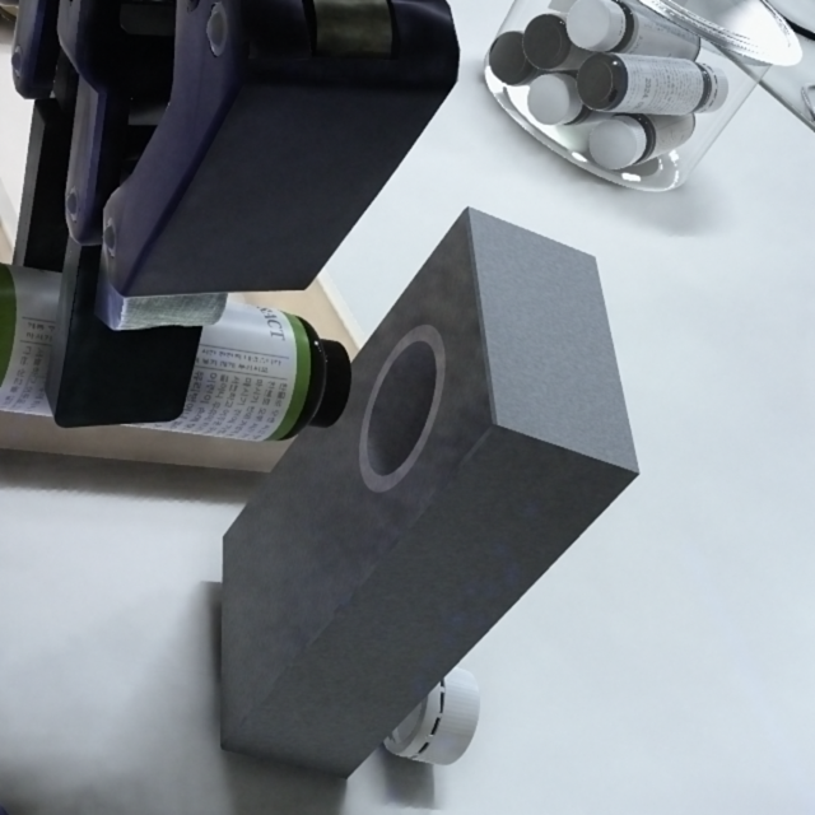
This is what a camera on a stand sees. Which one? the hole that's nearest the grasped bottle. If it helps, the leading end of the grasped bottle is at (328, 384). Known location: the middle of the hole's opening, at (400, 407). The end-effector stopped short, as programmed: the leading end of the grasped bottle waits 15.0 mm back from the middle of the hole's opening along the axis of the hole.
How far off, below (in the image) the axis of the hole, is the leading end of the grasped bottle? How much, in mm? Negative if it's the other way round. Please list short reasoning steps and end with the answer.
Leading end at (328, 384), hole at (400, 407)
Gap along the axis ≈ 15.0 mm
Pushed straight in, it lands at (400, 408)
Its miss has a component of 0.7 px down in the image
Scale that way ≈ 5.4 px/mm
Offset = 0.7 / 5.4 = 0.1 mm
Answer: 0.1
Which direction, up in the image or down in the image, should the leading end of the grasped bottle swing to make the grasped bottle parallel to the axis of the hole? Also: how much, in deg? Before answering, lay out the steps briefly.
Leading end at (328, 384)
50 mm back along its center line: (70, 346)
If it were straight, that would be at (67, 296)
The difference has a component of 45.8 px down in the image
At about 5.95 px/mm, that's 45.8 / 5.95 = 7.7 mm
Its back end leans asin(7.7 / 50) = 9° that way, so its leading end points up in the image
Answer: 9 degrees down
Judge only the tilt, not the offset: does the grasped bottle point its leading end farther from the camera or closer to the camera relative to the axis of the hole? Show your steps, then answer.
If it were straight, the grasped bottle would be seen about 69° from end-on
It's seen about 60° from end-on
Its back end leans 69 - 60 = 9° closer to the camera, so its leading end points farther from the camera
Answer: farther
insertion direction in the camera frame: [0.87, 0.29, 0.39]
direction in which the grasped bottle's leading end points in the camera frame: [0.83, 0.12, 0.54]
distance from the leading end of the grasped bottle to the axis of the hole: 0.1 mm
